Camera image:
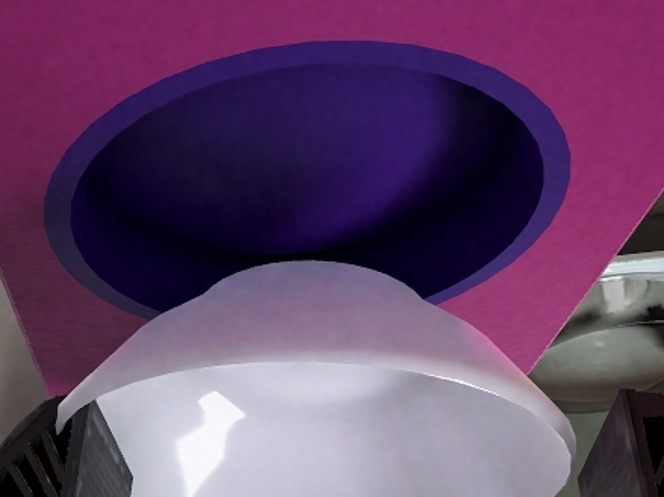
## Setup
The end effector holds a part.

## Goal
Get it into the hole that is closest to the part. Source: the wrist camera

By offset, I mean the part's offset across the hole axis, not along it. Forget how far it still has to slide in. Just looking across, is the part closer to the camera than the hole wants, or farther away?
farther away
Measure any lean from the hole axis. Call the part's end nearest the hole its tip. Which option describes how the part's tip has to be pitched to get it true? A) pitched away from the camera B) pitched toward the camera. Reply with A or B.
B
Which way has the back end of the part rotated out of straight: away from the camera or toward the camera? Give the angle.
Toward the camera, 4°
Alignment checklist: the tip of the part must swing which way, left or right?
left
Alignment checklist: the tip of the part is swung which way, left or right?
right
